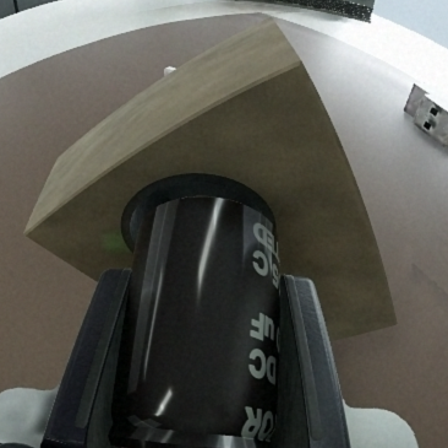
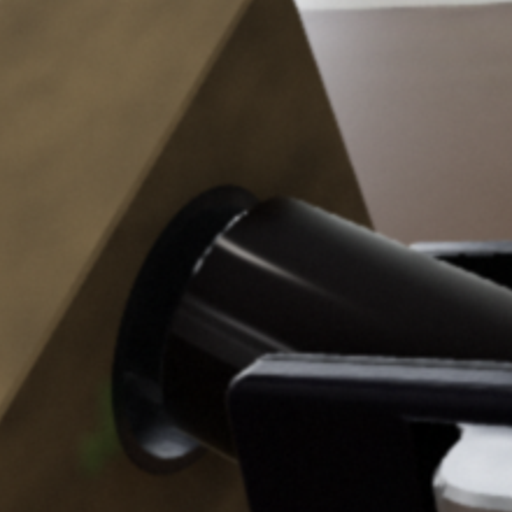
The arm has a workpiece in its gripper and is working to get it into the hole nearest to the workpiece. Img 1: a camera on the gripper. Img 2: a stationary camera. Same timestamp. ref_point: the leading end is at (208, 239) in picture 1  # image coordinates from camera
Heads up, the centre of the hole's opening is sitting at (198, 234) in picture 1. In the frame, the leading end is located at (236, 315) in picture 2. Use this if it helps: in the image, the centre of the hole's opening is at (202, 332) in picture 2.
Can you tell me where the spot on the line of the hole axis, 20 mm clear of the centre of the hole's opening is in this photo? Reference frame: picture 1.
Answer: (195, 311)
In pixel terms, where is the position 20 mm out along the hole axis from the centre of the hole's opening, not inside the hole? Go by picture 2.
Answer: (353, 380)
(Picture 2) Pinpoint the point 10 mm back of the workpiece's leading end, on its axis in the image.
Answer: (307, 349)
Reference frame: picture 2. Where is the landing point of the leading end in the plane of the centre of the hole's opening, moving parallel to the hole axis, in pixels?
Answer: (213, 307)
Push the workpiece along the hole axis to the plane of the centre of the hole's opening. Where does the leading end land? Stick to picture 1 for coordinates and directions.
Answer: (208, 228)
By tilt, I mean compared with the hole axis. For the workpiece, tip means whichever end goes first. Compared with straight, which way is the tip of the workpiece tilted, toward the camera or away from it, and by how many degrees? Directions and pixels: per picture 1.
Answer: Toward the camera, 7°
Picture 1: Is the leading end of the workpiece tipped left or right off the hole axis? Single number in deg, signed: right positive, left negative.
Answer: 4
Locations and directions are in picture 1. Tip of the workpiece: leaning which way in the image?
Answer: Right
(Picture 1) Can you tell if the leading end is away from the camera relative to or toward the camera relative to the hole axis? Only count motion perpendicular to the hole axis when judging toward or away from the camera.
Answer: toward
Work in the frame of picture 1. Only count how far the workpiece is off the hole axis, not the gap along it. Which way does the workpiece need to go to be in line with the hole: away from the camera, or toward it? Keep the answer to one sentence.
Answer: It needs to go away from the camera.
